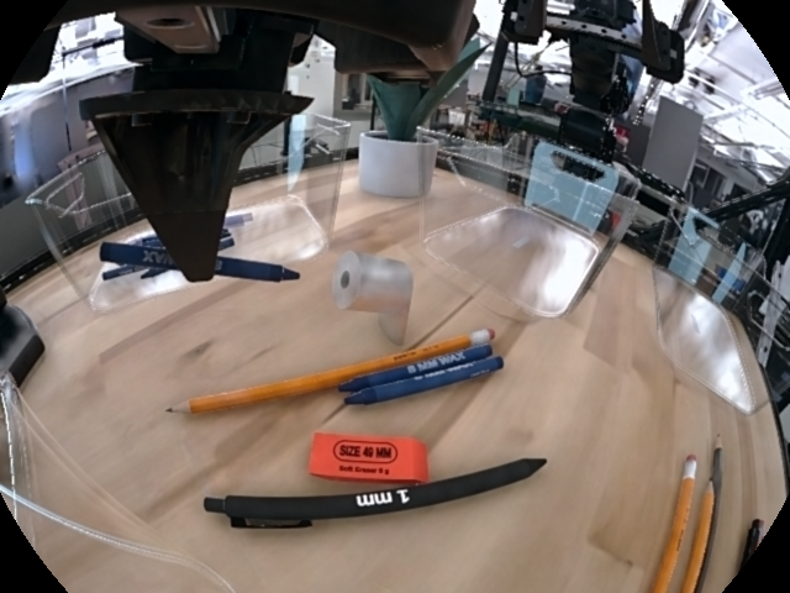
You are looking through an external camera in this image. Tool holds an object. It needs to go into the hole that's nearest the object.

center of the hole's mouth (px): [345, 279]
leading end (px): [299, 276]
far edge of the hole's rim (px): [340, 279]
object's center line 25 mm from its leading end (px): [245, 269]
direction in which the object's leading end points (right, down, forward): [0.78, 0.09, 0.62]
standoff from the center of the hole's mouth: 22.7 mm
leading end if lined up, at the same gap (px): [301, 272]
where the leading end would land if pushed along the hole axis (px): [343, 282]
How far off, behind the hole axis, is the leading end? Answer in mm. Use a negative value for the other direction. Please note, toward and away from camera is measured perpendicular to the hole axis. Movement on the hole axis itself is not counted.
1.3
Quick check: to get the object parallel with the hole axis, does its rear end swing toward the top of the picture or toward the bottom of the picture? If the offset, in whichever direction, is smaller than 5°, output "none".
none
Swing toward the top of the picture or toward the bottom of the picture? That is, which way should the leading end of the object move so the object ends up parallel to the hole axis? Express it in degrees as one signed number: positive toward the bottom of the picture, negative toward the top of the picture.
1
